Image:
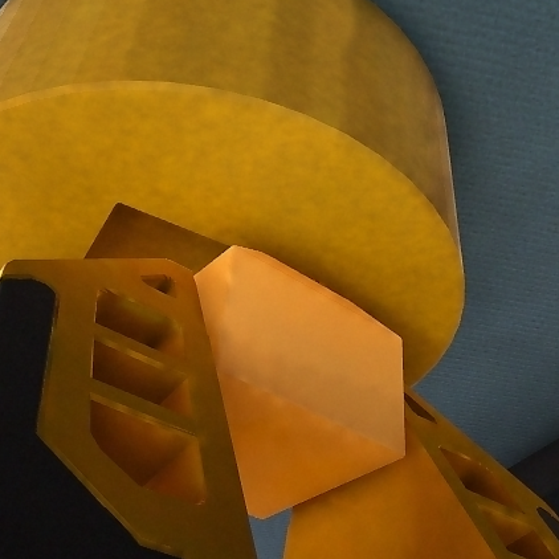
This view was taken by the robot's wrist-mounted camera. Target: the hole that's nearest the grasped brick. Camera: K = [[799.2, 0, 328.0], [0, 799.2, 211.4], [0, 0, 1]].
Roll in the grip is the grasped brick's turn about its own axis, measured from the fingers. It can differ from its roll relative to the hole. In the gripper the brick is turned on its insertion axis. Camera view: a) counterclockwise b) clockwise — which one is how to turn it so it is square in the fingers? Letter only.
a
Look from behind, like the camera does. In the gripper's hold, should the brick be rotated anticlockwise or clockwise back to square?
It should be rotated anticlockwise by 3 degrees.
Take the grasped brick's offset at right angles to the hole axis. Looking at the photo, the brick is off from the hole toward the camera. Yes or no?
Yes
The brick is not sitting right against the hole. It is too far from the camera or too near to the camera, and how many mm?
Too near to the camera, by 7 mm.
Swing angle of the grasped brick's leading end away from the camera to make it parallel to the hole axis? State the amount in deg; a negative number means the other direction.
1
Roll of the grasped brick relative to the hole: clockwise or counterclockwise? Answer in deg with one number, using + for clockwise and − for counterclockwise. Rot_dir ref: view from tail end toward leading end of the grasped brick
10
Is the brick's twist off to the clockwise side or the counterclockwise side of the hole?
clockwise
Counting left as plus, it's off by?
-12 mm
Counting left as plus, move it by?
12 mm
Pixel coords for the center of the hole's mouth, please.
(183, 308)
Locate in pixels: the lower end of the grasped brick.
(258, 313)
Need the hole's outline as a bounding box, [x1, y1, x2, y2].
[42, 201, 335, 390]
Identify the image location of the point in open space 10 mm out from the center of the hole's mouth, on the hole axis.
(174, 359)
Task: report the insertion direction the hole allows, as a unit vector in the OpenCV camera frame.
[0.02, -0.72, 0.69]
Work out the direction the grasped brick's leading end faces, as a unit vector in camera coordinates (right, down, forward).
[0.04, -0.74, 0.68]
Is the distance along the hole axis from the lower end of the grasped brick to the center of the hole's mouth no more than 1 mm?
No
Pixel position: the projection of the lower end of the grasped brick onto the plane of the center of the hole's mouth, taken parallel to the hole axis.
(261, 292)
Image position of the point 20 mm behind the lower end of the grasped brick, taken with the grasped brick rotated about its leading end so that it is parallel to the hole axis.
(247, 426)
